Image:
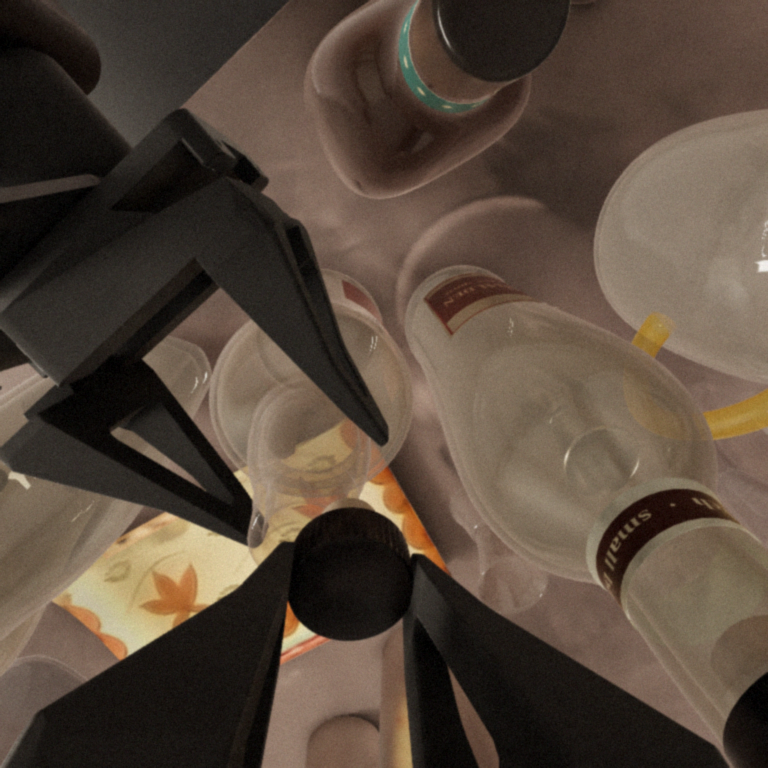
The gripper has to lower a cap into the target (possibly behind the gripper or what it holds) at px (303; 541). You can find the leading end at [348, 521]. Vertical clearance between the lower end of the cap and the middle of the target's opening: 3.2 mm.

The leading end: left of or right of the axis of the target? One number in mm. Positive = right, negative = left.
12
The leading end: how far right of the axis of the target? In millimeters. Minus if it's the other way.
12
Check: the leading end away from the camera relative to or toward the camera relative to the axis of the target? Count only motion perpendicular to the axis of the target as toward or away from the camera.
Toward
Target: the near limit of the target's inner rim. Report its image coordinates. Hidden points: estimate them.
[303, 504]
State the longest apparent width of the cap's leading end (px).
59
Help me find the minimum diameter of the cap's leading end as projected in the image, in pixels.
50
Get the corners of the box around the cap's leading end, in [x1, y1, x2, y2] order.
[319, 495, 378, 545]
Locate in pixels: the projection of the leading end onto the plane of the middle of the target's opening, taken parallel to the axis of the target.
[348, 514]
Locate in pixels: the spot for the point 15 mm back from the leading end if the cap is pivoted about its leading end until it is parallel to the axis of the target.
[350, 557]
